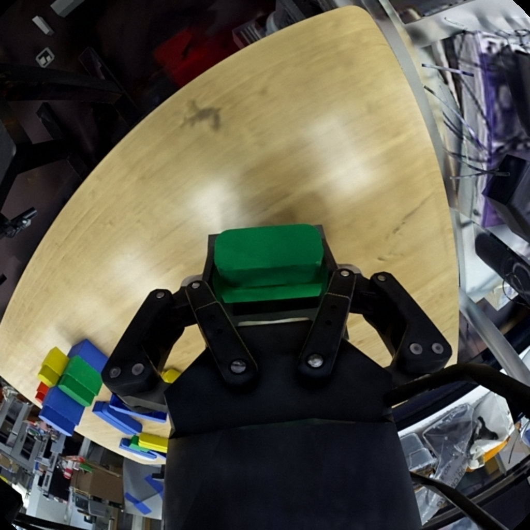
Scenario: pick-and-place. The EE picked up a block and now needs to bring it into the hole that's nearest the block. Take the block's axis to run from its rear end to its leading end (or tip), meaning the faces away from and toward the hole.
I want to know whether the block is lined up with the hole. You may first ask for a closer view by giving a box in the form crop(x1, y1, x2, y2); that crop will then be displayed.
crop(190, 190, 380, 380)
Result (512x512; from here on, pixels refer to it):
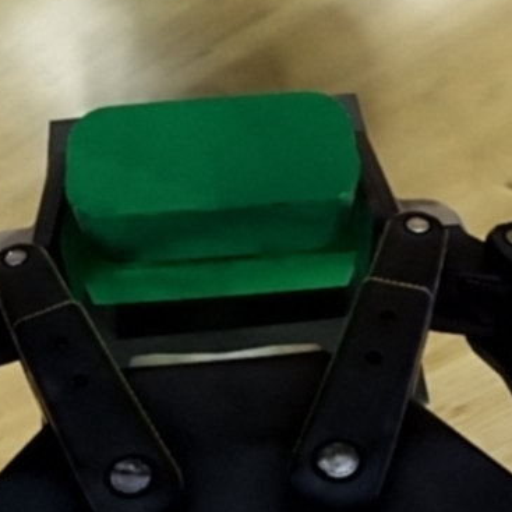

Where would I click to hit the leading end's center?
(217, 239)

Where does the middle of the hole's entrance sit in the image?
(228, 266)

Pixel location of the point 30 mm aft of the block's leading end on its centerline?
(212, 174)

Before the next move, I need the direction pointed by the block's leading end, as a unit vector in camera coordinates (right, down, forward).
[0.05, 0.51, 0.86]

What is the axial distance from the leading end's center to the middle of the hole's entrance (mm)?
13.4 mm

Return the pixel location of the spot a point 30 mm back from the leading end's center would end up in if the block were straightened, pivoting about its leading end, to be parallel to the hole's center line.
(214, 175)

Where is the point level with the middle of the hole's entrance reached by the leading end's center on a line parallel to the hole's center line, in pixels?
(218, 262)

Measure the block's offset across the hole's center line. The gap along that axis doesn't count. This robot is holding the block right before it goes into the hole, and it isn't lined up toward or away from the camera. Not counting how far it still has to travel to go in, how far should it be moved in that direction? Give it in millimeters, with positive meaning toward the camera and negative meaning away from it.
+1.2 mm

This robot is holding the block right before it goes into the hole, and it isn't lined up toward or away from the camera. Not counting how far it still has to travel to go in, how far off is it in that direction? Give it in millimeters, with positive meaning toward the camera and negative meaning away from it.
-1.2 mm

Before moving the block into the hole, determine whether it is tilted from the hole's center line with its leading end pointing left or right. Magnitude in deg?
Right, 1 degree

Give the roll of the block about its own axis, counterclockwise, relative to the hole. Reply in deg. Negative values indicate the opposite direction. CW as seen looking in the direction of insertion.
-1

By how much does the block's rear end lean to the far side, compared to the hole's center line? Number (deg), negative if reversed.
0
